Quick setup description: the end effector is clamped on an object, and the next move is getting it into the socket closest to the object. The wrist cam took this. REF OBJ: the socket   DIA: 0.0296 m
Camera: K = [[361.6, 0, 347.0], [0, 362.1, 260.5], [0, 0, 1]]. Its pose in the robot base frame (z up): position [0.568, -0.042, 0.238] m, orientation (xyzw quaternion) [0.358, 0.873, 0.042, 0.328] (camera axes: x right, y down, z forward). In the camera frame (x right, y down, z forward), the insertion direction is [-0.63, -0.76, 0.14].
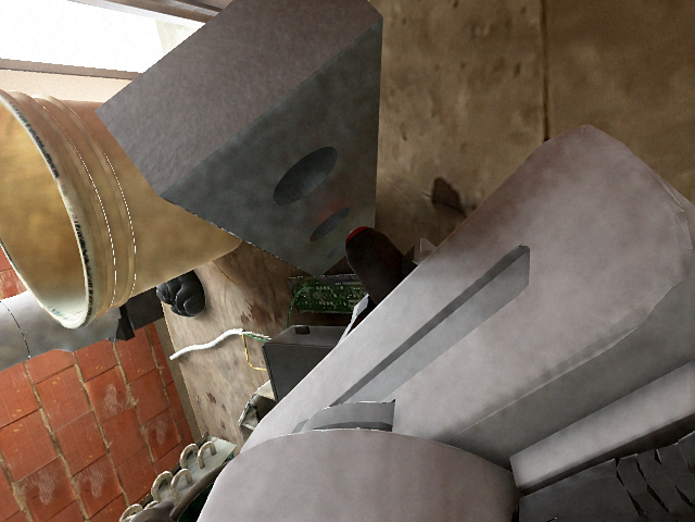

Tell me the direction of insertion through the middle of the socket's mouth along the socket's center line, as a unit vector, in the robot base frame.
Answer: [-0.04, -1.00, 0.00]
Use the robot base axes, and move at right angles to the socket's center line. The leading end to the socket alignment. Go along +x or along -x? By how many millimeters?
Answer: +x, 8 mm
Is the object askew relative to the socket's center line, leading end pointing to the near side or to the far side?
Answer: far side
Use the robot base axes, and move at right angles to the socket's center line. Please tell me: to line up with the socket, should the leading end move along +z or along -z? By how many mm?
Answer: +z, 2 mm
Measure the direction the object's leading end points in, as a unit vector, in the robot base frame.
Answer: [0.06, -0.97, -0.23]
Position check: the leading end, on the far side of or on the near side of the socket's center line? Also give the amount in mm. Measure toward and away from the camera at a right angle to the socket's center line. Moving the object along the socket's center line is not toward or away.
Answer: Can't tell exactly from this view: probably between 9 mm to the near side and 2 mm to the far side. A closer look or another angle would help.
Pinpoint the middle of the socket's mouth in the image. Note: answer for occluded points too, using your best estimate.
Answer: (330, 224)
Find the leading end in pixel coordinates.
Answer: (354, 232)
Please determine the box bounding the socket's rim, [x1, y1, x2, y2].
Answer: [309, 207, 349, 241]
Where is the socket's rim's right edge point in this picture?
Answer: (349, 208)
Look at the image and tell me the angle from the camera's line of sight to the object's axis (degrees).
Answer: 65 degrees
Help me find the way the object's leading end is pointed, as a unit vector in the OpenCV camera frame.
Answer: [-0.54, -0.75, 0.37]
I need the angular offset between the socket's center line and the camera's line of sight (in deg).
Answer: 76 degrees
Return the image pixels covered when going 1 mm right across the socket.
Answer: 1.7
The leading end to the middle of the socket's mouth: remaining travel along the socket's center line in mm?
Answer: 13 mm
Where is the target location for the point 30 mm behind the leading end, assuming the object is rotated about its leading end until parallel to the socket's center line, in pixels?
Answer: (388, 273)
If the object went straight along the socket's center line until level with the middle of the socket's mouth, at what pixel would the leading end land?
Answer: (339, 214)
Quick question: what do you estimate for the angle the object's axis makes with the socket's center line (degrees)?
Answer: 14 degrees
